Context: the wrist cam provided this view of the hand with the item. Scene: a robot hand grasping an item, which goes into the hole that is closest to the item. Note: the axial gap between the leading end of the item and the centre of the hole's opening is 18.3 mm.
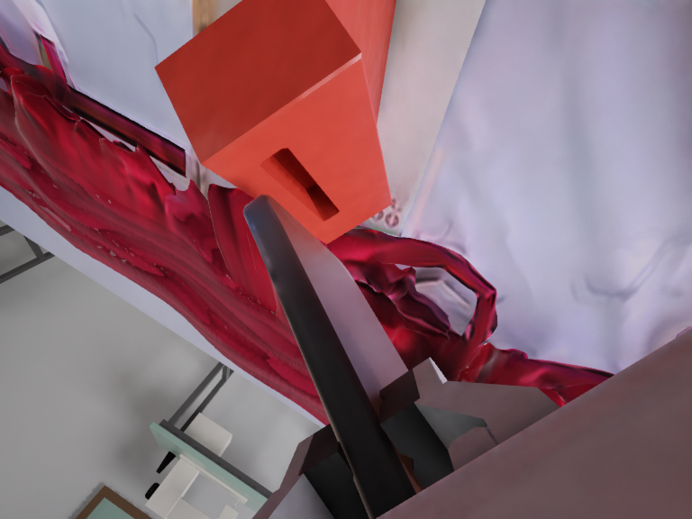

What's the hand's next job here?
Tilt the item's tail end 18 deg away from the camera, pivoting on its leading end. Shift the item 13.2 mm right and 2.2 mm away from the camera. Then guide it straight in.
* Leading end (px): [302, 238]
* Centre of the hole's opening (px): [310, 194]
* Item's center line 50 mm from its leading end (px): [354, 332]
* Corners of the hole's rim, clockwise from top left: [257, 164], [286, 145], [340, 211], [323, 221]
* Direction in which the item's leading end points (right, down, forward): [-0.46, -0.73, 0.51]
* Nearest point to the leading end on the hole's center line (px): [328, 226]
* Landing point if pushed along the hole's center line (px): [284, 205]
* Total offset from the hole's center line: 13.3 mm
